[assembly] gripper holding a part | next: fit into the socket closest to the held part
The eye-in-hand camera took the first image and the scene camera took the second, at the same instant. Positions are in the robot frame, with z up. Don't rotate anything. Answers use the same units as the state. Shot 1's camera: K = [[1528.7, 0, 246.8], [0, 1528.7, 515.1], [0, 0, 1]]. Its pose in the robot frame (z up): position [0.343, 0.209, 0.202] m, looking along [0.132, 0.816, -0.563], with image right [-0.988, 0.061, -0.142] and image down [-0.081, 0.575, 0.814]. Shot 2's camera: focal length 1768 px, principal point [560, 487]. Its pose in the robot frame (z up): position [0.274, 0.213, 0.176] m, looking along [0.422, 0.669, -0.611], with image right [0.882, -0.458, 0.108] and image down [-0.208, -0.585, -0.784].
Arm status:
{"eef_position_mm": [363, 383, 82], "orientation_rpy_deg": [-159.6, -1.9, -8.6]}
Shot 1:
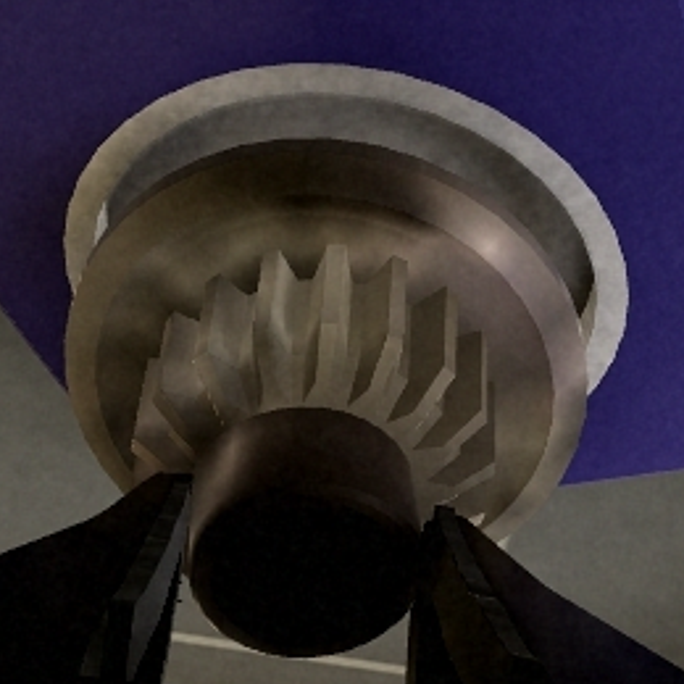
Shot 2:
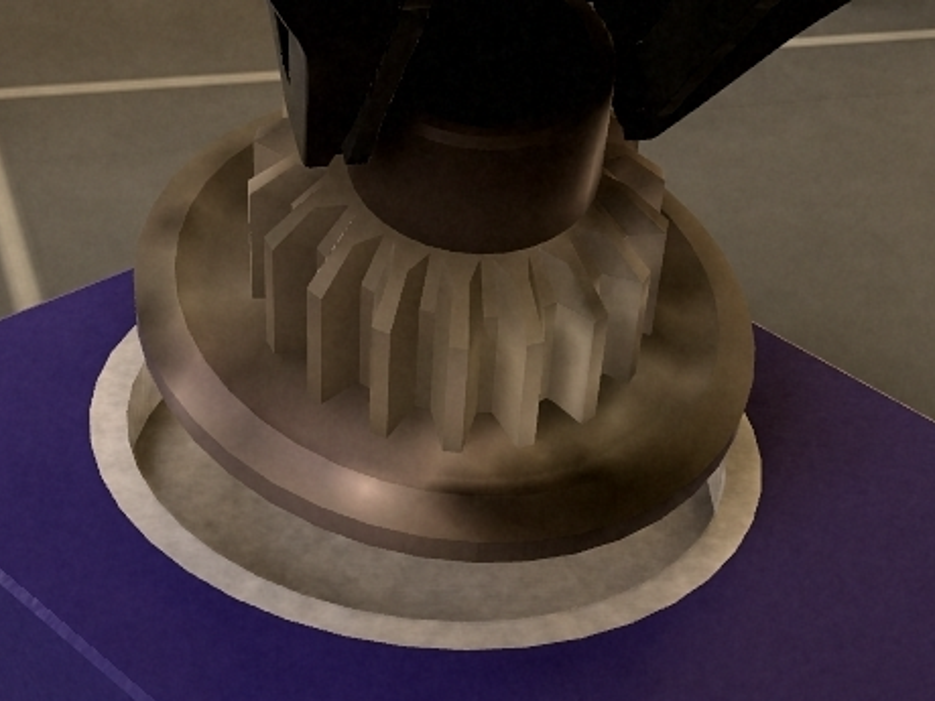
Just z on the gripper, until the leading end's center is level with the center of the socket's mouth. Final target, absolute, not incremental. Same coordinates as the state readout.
[363, 383, 66]
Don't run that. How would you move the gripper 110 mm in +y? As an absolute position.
[363, 493, 82]
